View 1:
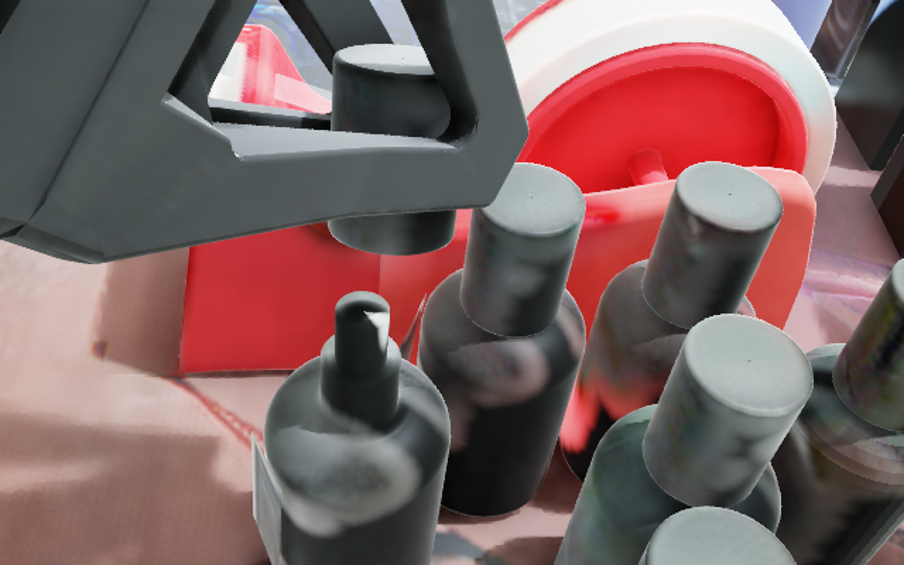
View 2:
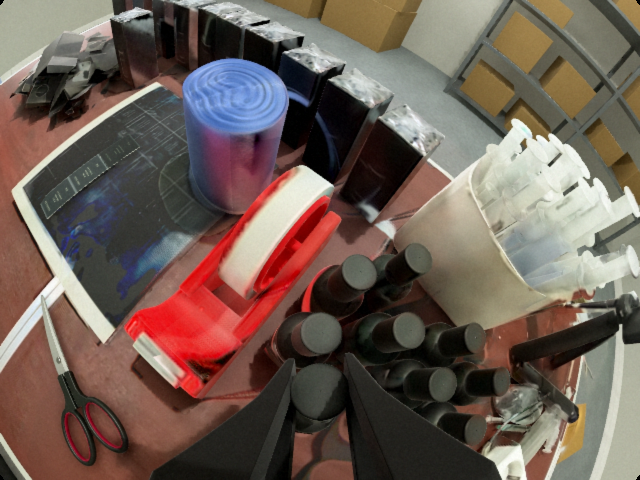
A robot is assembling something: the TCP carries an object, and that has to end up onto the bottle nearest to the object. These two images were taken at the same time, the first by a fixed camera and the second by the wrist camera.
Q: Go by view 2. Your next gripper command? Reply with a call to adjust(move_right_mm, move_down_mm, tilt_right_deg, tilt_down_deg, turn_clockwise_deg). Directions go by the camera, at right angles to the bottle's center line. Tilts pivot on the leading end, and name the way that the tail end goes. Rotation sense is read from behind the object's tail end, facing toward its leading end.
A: adjust(4.7, 9.0, 15, 12, 0)

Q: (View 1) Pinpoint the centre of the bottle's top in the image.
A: x=362, y=310

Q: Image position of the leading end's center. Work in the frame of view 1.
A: x=391, y=230

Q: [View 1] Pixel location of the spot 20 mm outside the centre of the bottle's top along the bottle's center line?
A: x=365, y=219

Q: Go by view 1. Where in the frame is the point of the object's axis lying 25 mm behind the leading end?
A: x=401, y=79

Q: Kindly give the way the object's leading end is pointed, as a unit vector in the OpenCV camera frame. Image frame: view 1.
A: [-0.09, 0.90, 0.44]

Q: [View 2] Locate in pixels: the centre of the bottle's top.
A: x=324, y=414

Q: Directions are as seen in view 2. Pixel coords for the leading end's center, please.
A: x=320, y=399

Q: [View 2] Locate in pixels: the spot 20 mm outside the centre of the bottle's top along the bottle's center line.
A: x=338, y=421

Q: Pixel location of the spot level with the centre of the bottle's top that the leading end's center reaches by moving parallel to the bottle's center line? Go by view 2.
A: x=315, y=396

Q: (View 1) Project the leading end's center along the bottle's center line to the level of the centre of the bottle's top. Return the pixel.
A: x=388, y=272

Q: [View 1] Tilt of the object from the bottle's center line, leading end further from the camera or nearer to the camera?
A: nearer

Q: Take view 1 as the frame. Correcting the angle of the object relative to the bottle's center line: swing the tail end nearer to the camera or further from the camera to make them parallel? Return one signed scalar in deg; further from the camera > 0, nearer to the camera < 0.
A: -19
